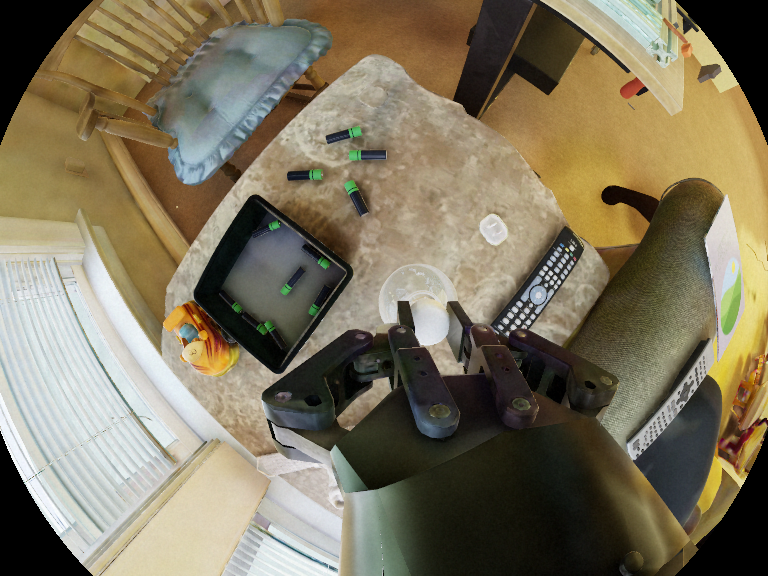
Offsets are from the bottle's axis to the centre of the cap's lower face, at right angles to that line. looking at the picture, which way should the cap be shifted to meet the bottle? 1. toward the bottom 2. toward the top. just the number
2
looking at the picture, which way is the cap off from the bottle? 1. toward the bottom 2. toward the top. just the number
1
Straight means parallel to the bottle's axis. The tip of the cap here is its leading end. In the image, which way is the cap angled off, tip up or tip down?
Tip up
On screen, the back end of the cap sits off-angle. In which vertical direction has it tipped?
Down
